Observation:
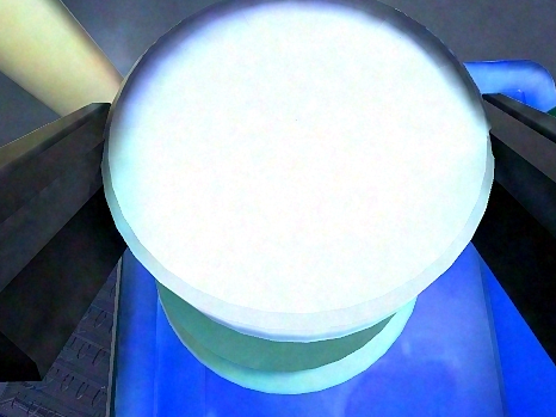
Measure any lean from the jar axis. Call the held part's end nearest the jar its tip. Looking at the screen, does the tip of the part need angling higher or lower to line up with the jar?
Higher
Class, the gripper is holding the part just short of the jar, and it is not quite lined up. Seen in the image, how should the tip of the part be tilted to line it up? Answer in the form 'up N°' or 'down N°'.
up 9°
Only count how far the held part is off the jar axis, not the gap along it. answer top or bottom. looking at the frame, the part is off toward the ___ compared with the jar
top
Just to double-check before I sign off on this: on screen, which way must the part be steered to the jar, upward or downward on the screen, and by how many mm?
Downward, 9.4 mm
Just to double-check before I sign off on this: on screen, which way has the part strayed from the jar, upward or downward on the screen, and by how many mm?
Upward, 9.4 mm
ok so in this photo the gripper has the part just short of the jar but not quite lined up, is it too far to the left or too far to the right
too far to the right
